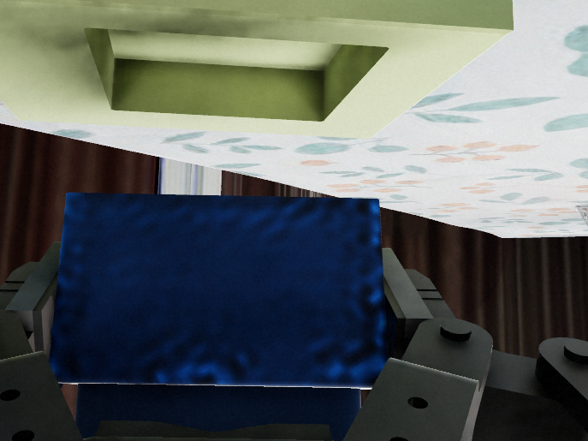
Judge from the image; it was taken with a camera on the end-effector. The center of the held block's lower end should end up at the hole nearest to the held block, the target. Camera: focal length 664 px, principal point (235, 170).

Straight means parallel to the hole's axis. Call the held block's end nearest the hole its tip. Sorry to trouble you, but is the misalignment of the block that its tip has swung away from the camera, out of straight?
Yes
